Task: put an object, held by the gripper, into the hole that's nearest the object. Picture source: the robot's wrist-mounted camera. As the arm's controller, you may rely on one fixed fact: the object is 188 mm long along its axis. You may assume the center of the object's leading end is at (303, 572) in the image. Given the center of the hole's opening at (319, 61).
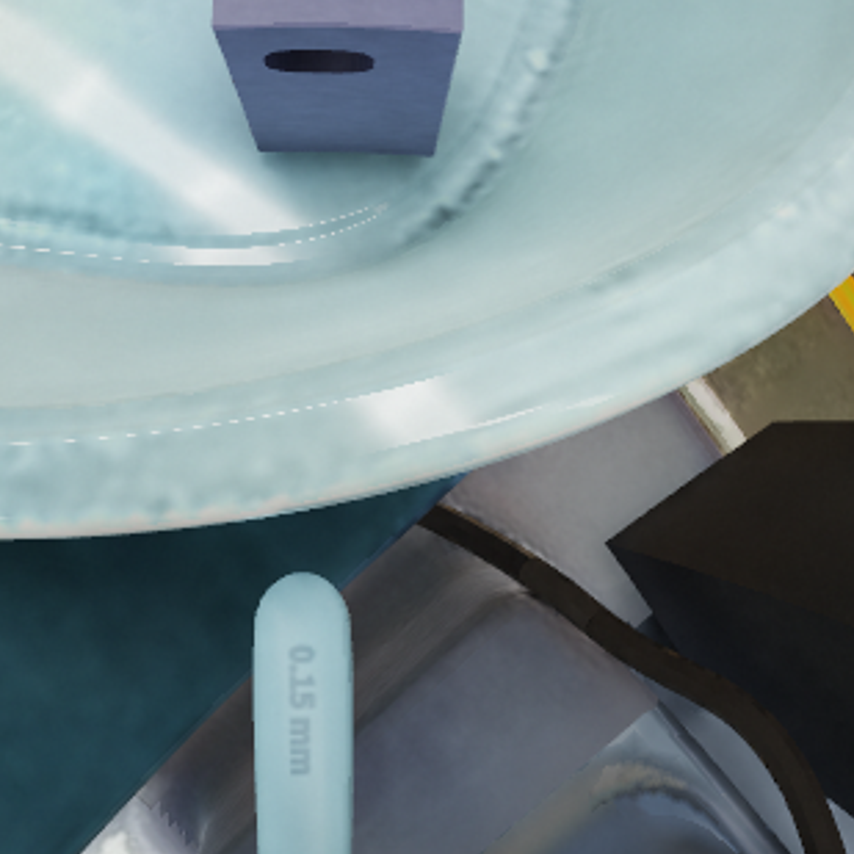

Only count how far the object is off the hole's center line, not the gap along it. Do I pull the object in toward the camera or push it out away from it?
Push it out away from the camera, 2.0 mm.

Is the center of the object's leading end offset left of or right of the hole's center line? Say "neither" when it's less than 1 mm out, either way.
neither

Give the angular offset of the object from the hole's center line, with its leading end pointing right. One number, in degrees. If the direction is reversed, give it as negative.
-0.7

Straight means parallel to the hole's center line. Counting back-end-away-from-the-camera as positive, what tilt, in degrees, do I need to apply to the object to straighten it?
14.2 degrees
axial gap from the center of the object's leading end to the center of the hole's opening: 86.5 mm
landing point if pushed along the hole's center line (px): (321, 56)
